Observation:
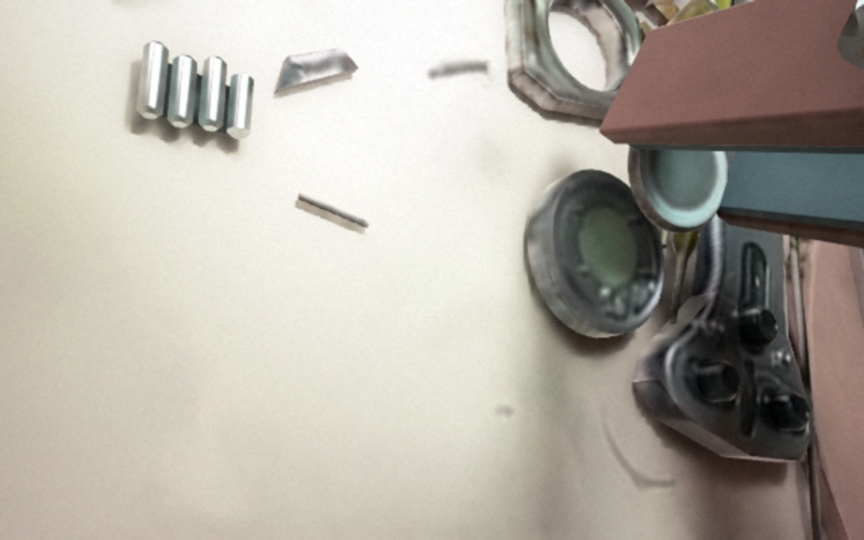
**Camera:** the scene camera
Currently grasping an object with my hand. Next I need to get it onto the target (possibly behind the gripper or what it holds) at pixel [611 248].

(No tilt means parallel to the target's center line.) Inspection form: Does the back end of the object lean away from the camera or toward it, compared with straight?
The back end leans 8° toward the camera.
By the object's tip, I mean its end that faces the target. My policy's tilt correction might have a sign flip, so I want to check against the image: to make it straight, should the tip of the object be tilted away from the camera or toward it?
The tip should be tilted toward the camera.
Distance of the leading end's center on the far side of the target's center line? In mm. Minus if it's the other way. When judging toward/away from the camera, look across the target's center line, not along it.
8.2
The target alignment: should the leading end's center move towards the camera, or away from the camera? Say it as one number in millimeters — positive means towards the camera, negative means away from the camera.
8.2
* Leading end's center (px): (673, 169)
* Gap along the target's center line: 13.4 mm
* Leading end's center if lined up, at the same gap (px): (666, 230)
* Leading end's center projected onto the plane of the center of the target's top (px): (619, 191)
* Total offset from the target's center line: 12.8 mm
